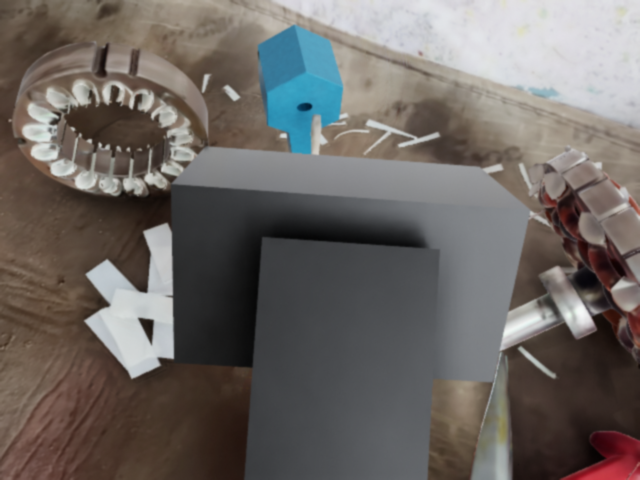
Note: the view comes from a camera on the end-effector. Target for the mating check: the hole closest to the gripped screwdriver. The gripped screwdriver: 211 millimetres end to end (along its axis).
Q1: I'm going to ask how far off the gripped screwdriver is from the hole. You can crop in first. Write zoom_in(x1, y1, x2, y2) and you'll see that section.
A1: zoom_in(260, 50, 360, 150)
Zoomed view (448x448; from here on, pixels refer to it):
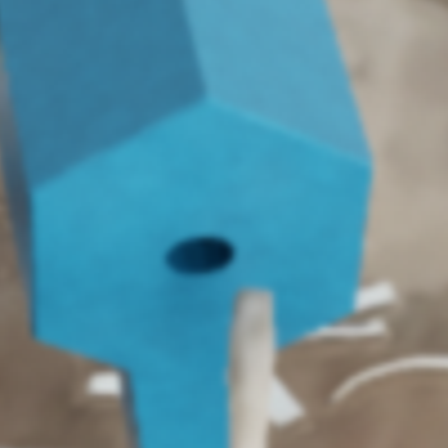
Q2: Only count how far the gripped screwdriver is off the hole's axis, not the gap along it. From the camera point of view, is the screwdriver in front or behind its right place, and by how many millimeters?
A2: In front, 3 mm
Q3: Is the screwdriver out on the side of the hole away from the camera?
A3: No
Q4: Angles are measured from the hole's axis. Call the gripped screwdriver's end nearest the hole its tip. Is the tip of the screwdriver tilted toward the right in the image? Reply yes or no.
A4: yes
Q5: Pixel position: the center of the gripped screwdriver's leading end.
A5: (253, 290)
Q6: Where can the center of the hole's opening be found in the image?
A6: (199, 255)
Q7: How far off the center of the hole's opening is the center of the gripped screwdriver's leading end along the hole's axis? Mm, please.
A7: 10 mm
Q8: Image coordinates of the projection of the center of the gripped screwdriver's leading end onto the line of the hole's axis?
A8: (215, 319)
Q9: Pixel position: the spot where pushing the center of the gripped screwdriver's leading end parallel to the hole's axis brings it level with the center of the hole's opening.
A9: (237, 226)
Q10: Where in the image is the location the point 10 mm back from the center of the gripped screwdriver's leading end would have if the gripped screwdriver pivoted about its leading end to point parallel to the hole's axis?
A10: (271, 359)
